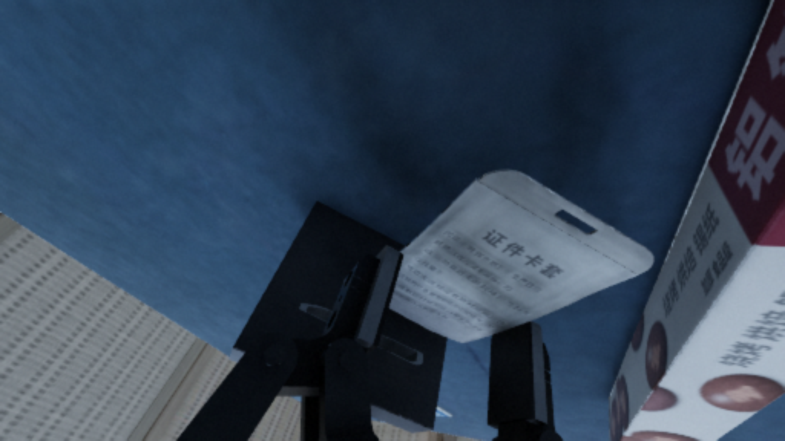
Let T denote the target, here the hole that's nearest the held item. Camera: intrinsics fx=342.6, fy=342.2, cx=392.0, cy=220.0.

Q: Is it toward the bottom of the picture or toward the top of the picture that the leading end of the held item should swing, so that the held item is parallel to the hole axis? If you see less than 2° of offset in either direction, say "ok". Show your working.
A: Leading end at (413,319)
50 mm back along its center line: (477,279)
If it were straight, that would be at (477,277)
The difference has a component of 2.2 px toward the bottom of the picture
At about 2.57 px/mm, that's 2.2 / 2.57 = 0.9 mm
Its tail end leans asin(0.9 / 50) = 1° that way, so its leading end points toward the top of the picture
So: ok

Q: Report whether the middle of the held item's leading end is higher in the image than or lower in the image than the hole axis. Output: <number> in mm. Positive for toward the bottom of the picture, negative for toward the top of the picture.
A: -3.9

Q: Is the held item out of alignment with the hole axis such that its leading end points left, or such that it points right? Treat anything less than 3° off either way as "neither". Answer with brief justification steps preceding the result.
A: Leading end at (413,319)
50 mm back along its center line: (477,279)
If it were straight, that would be at (477,277)
The difference has a component of 0.6 px left
At about 2.33 px/mm, that's 0.6 / 2.33 = 0.3 mm
Its tail end leans asin(0.3 / 50) = 0° that way
So: neither

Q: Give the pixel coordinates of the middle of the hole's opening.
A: (363,333)

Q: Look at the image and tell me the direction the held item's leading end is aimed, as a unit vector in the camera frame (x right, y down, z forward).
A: [-0.42, 0.51, 0.76]

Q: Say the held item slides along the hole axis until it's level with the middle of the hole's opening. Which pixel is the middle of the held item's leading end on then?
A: (396,330)
